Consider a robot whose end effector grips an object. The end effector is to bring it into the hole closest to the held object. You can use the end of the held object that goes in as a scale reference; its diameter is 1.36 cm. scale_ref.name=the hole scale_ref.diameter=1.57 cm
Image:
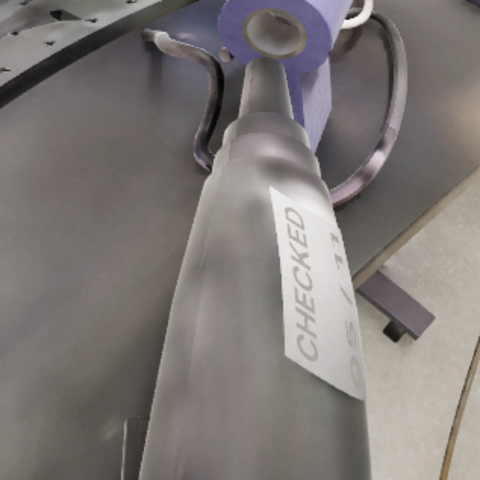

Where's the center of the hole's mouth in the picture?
(273, 34)
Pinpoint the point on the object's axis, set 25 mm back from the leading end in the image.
(266, 129)
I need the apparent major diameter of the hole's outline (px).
55
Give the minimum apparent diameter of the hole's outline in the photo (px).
40
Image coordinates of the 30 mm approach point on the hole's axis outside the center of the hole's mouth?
(246, 79)
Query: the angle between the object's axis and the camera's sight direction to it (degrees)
39
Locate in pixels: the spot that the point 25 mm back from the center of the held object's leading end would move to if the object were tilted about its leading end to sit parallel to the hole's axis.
(239, 117)
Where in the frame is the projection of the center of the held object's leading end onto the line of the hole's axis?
(253, 68)
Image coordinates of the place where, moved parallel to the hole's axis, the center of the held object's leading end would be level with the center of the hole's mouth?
(284, 36)
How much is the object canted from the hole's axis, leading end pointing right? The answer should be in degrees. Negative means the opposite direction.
-16
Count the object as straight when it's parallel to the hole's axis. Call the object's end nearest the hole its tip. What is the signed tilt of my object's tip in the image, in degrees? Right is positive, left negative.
-16°
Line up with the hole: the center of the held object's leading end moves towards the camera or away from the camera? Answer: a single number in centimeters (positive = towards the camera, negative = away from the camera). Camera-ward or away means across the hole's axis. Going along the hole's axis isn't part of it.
-0.12
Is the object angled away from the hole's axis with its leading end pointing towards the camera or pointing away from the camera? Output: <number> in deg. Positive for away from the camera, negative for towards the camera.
-1
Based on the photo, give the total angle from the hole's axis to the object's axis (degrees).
16
